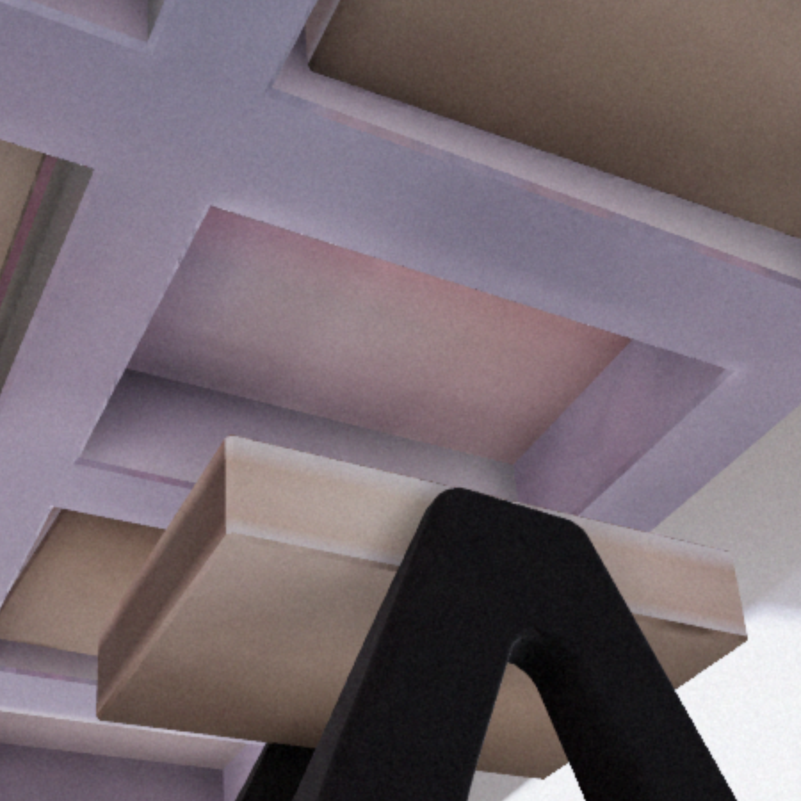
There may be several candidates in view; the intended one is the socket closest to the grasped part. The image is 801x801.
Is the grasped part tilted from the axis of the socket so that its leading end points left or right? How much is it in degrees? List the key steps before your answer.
Leading end at (410, 591)
10 mm back along its center line: (416, 682)
If it were straight, that would be at (418, 681)
The difference has a component of 1.6 px left
At about 10.36 px/mm, that's 1.6 / 10.36 = 0.2 mm
Its back end leans asin(0.2 / 10) = 1° that way, so its leading end points right
=> 1 degree right
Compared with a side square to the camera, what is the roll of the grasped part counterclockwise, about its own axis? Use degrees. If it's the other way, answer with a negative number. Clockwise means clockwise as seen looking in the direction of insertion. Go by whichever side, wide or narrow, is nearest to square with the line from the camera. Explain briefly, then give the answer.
Across its leading end, its midline runs from (155, 542) to (626, 633)
Square to the camera, that would run from (147, 610) to (671, 573)
So it's rolled about 29° clockwise
=> -29
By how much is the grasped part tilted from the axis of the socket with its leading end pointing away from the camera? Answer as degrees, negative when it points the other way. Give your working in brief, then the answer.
If it were straight, the grasped part would be seen about 60° from end-on
It's seen about 61° from end-on
Its back end leans 61 - 60 = 1° away from the camera, so its leading end points toward the camera
=> -1
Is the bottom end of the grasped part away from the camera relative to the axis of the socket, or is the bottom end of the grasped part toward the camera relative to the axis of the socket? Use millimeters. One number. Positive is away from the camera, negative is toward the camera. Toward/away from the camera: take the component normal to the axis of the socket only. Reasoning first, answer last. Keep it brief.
Leading end at (410, 591), socket at (397, 415)
Gap along the axis ≈ 20.1 mm
Pushed straight in, it lands at (395, 427)
Its miss has a component of 11.6 px away from the camera
Scale that way ≈ 5.73 px/mm
Offset = 11.6 / 5.73 = 2.0 mm
=> +2.0
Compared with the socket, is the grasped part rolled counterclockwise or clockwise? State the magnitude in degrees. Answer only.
1 degree counterclockwise
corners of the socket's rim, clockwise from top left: (208, 205), (730, 367), (526, 559), (75, 462)
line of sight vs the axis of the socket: 53 degrees
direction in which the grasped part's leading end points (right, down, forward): [-0.07, -0.90, 0.44]
